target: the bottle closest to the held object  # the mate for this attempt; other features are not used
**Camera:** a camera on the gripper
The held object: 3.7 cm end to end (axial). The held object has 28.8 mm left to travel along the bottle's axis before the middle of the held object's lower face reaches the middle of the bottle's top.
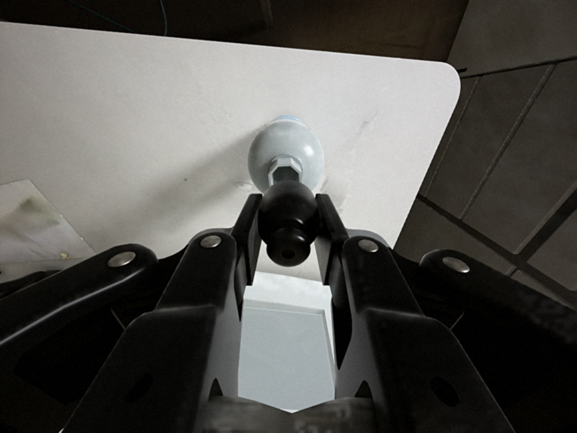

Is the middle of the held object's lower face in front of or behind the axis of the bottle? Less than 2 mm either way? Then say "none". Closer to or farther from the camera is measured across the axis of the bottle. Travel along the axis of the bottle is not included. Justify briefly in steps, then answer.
Leading end at (288, 205), bottle at (285, 180)
Gap along the axis ≈ 28.8 mm
Pushed straight on, it lands at (288, 185)
Its miss has a component of 4.5 px away from the viewer
Scale that way ≈ 1.48 px/mm
Offset = 4.5 / 1.48 = 3.0 mm
Answer: Behind

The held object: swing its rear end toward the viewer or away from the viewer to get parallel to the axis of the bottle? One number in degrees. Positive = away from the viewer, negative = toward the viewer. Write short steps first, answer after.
If it were straight, the held object would be seen about 27° from end-on
It's seen about 27° from end-on
Its rear end leans 27 - 27 = 0°
Answer: 0

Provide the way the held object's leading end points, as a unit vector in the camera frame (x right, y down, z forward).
[0.00, -0.51, 0.86]

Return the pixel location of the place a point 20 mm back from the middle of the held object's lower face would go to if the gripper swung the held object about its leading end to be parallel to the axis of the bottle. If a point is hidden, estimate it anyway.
(288, 226)

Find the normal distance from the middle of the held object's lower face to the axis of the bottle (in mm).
3.6
